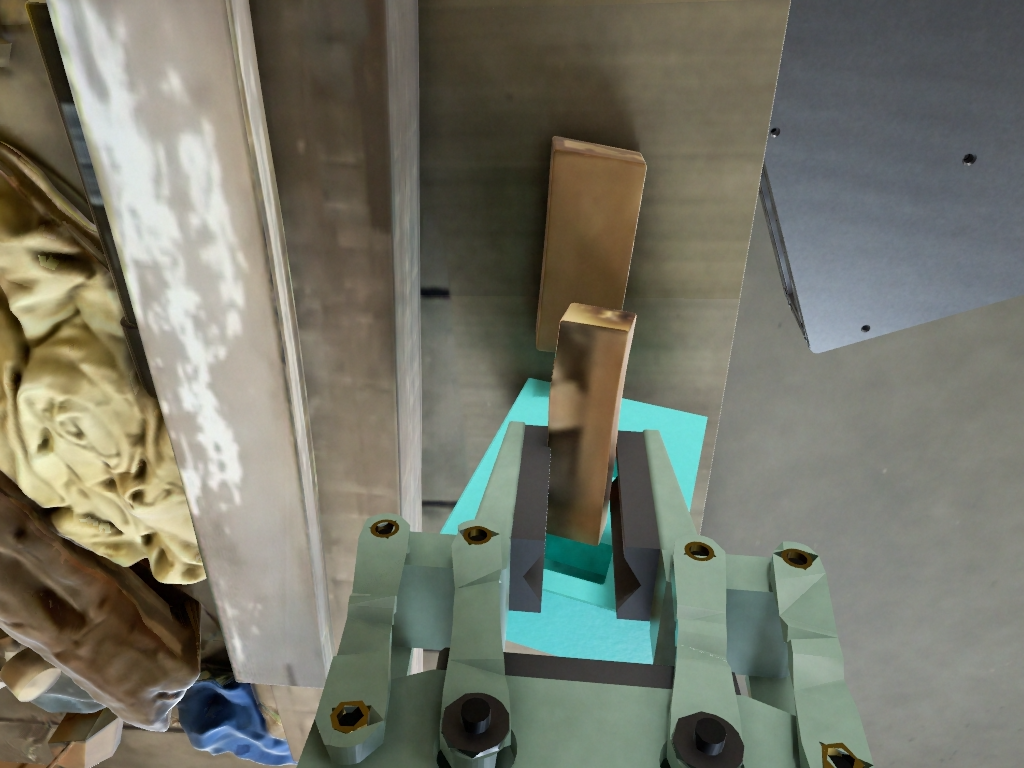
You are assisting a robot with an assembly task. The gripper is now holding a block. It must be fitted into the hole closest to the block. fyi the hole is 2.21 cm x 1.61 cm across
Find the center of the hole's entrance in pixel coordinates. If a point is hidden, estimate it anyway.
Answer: (573, 554)

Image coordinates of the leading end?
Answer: (576, 529)

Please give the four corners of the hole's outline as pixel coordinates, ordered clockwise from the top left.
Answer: (545, 526), (615, 545), (603, 585), (529, 564)

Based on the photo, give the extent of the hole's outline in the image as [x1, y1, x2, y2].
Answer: [529, 526, 615, 585]

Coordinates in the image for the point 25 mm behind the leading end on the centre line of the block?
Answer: (581, 464)

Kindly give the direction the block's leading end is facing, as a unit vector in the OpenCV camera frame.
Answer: [-0.01, 0.82, 0.57]

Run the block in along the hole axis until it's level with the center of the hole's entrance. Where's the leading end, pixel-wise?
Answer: (573, 548)

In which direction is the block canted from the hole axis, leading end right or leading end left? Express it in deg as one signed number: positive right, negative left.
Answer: 1

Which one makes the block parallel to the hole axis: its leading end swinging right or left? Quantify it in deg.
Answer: 1° left

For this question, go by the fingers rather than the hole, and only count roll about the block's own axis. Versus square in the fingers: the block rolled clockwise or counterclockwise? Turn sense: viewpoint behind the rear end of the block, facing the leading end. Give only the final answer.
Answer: clockwise

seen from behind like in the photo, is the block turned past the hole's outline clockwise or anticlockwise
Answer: clockwise

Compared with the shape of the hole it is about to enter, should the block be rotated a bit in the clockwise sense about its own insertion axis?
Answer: No

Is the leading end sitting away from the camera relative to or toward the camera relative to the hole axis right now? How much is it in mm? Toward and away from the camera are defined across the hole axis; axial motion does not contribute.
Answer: 2.7 mm away

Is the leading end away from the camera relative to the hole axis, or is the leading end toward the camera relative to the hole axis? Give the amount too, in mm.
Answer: 2.7 mm away

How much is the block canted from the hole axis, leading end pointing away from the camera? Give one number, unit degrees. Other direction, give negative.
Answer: 0

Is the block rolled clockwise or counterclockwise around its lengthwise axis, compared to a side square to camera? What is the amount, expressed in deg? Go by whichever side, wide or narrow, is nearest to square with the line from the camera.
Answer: 13° clockwise
